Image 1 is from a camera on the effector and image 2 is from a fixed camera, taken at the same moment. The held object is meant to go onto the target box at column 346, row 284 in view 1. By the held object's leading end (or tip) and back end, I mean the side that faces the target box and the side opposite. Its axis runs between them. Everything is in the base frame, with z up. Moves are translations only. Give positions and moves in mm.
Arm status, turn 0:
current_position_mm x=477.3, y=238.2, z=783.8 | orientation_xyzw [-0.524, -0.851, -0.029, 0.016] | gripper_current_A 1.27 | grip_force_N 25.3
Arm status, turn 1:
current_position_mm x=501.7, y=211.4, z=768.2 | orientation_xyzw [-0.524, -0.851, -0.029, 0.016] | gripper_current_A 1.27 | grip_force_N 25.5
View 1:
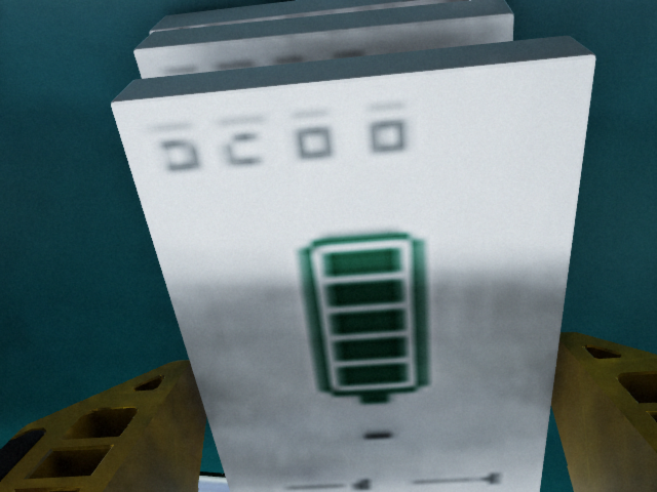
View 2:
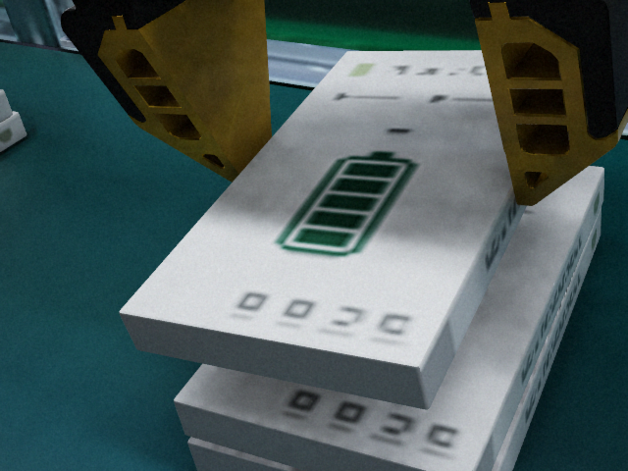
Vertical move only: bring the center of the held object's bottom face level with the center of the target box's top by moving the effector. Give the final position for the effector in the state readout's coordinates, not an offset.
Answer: x=501.7, y=211.4, z=747.5

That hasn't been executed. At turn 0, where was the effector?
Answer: x=477.3, y=238.2, z=783.8

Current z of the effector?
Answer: 768.2 mm

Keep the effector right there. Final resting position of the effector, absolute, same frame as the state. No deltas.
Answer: x=501.7, y=211.4, z=768.2
